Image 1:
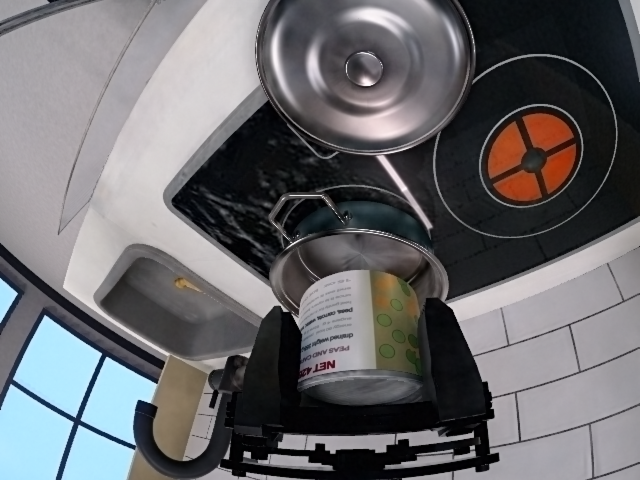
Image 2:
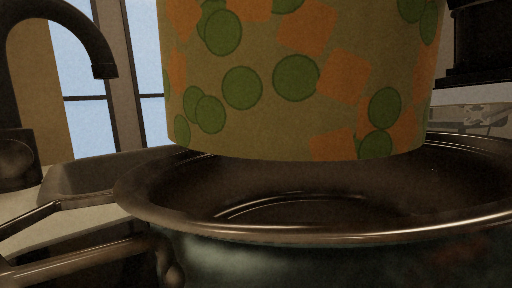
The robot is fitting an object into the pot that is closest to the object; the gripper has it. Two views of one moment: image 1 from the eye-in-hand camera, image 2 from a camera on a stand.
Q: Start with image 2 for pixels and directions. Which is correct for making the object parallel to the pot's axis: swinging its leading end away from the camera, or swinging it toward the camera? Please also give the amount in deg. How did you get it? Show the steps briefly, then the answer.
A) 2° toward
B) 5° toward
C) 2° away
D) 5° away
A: If it were straight, the object would be seen about 85° from end-on
It's seen about 80° from end-on
Its rear end leans 85 - 80 = 5° toward the camera, so its leading end points away from the camera
Final answer: B

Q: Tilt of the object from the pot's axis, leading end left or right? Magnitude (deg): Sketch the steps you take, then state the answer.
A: Leading end at (288, 128)
30 mm back along its center line: (290, 13)
If it were straight, that would be at (279, 17)
The difference has a component of 11.7 px right
At about 3.85 px/mm, that's 11.7 / 3.85 = 3.0 mm
Its rear end leans asin(3.0 / 30) = 6° that way, so its leading end points left
Final answer: Left, 6°

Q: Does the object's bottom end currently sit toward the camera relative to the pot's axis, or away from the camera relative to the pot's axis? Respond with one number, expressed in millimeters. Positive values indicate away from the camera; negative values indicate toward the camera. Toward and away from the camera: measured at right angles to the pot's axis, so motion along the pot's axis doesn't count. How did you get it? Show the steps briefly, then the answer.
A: Image 2: leading end at (288, 128), pot at (305, 149)
Image 1: leading end at (359, 310), pot at (357, 295)
Let g be the gap along the axis, d the offset away from image 2's camera, and s the offset to the right in image 2
s ≈ -4.6 mm
In image 2 it looks 6.1 mm out along the axis: 0.99 g + 0.17 d + 0.01 s = 6.1
In image 1 it looks 1.5 mm across the axis (right is positive): -0.99 d + 0.15 s = 1.5
Solving: g = 6.6 mm, d = -2.2 mm
Final answer: -2.2

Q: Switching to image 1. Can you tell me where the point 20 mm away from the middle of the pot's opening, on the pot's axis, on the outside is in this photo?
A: (354, 326)

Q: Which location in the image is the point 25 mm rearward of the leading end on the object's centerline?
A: (360, 349)

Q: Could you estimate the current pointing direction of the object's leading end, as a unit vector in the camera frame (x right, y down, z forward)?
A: [0.05, -0.65, 0.76]

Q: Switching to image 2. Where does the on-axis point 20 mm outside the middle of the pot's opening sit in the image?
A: (300, 79)

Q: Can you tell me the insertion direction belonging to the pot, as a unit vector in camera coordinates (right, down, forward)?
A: [0.09, 0.99, 0.13]

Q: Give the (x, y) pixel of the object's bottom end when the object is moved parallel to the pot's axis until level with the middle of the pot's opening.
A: (289, 151)

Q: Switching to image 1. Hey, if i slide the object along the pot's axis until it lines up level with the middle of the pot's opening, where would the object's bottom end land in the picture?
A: (359, 300)
